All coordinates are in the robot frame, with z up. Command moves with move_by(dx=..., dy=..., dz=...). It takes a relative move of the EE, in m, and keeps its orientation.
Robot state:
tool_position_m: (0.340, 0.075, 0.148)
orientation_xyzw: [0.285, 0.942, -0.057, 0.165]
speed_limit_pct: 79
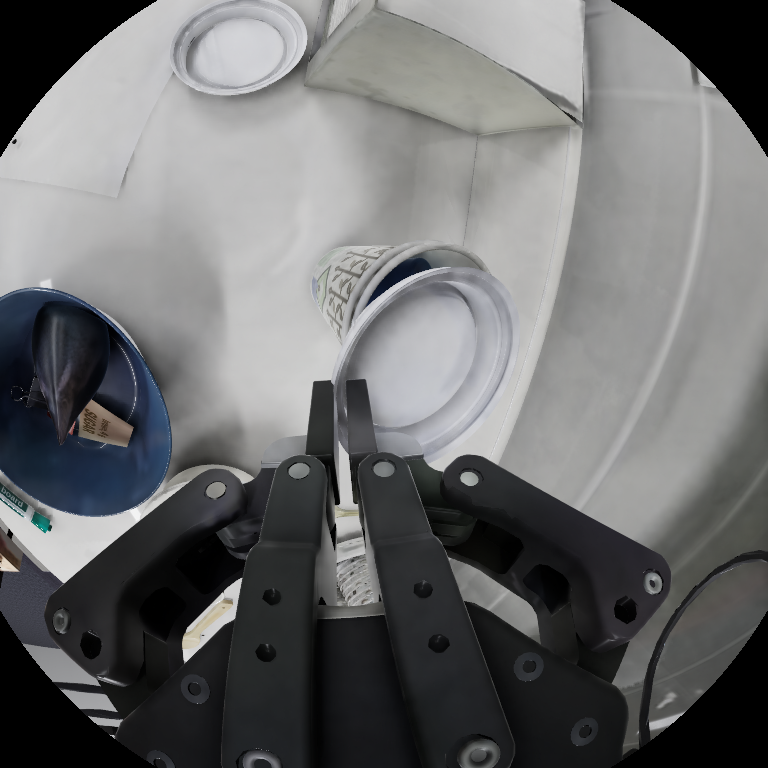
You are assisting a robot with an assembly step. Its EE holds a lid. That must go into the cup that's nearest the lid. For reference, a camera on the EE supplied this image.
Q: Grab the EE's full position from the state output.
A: (0.340, 0.075, 0.148)

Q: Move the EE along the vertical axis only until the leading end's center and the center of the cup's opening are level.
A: move_by(dx=0.000, dy=0.000, dz=-0.012)
